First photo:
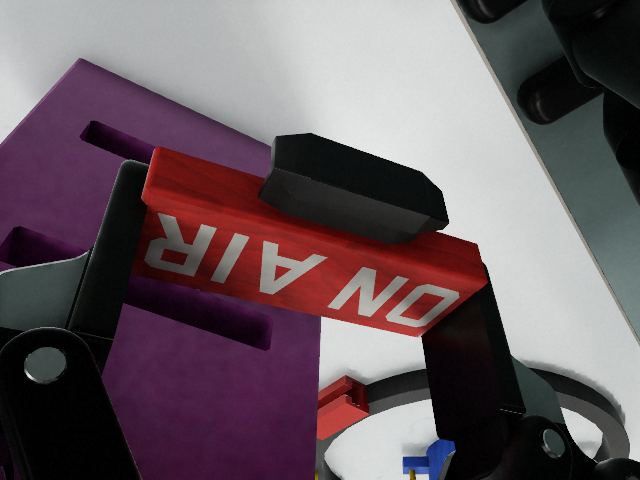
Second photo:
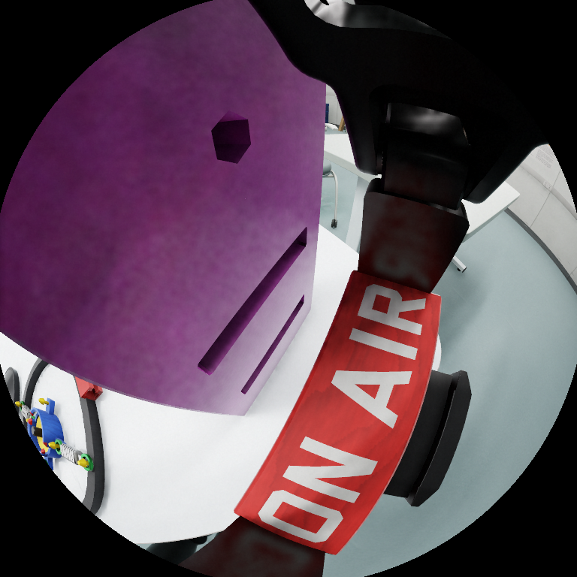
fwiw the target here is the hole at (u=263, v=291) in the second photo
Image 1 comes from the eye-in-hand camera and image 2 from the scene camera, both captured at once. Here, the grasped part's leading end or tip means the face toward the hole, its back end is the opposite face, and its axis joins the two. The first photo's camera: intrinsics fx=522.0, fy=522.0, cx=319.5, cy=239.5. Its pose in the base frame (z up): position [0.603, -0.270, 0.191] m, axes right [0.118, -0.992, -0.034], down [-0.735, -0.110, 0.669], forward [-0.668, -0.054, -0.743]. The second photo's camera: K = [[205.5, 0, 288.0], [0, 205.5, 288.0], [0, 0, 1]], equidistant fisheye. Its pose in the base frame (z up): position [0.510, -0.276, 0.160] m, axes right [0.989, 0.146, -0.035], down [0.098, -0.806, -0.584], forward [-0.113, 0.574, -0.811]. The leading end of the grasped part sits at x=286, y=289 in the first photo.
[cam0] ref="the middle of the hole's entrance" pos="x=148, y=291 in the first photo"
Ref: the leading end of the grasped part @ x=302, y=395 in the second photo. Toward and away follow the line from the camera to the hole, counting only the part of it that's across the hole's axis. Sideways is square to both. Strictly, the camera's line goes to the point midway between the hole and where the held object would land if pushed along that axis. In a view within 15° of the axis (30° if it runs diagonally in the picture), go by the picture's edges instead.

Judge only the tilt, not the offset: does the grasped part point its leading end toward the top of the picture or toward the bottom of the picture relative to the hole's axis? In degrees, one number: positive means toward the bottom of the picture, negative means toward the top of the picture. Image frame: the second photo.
5
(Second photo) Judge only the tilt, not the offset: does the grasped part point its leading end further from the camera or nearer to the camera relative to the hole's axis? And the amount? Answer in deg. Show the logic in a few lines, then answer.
Leading end at x=302, y=395
30 mm back along its center line: x=412, y=433
If it were straight, that would be at x=404, y=438
The difference has a component of 5.3 px nearer to the camera
At about 1.8 px/mm, that's 5.3 / 1.8 = 2.9 mm
Its back end leans asin(2.9 / 30) = 6° that way, so its leading end points further from the camera
=> 6 degrees further
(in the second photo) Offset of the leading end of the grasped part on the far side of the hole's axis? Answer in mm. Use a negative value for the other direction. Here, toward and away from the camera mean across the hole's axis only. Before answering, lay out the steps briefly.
The second photo: leading end at x=302, y=395, hole at x=263, y=291
The first photo: leading end at x=286, y=289, hole at x=148, y=291
Let g be the gap along the axis, d the offset away from the second photo's camera, and s the offset downward in the second photo
s ≈ 22.9 mm
In the second photo it looks 19.2 mm out along the axis: 0.91 g + 0.41 d - 0.07 s = 19.2
In the first photo it looks 12.3 mm out along the axis: 0.63 g + 0.72 d + 0.29 s = 12.3
Solving: g = 31.9 mm, d = -20.0 mm
=> -20.0
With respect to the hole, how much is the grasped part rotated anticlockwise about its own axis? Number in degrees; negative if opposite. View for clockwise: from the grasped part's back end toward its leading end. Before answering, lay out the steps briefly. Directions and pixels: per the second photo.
Across its leading end, its midline runs from x=239, y=505 to x=351, y=278
Matched to the hole, that would run from x=232, y=510 to x=350, y=286
So it's rolled about 7° anticlockwise
=> 7
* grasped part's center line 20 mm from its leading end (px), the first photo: x=321, y=241
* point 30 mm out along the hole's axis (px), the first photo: x=182, y=218
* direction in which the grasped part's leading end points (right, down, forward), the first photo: [-0.42, 0.58, 0.70]
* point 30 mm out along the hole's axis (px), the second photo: x=335, y=324
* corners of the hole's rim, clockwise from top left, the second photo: x=307, y=225, x=306, y=245, x=210, y=376, x=195, y=367
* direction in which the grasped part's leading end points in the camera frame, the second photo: [-0.88, -0.28, 0.38]
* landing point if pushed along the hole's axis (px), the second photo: x=206, y=337
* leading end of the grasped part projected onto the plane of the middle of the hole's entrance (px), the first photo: x=236, y=357
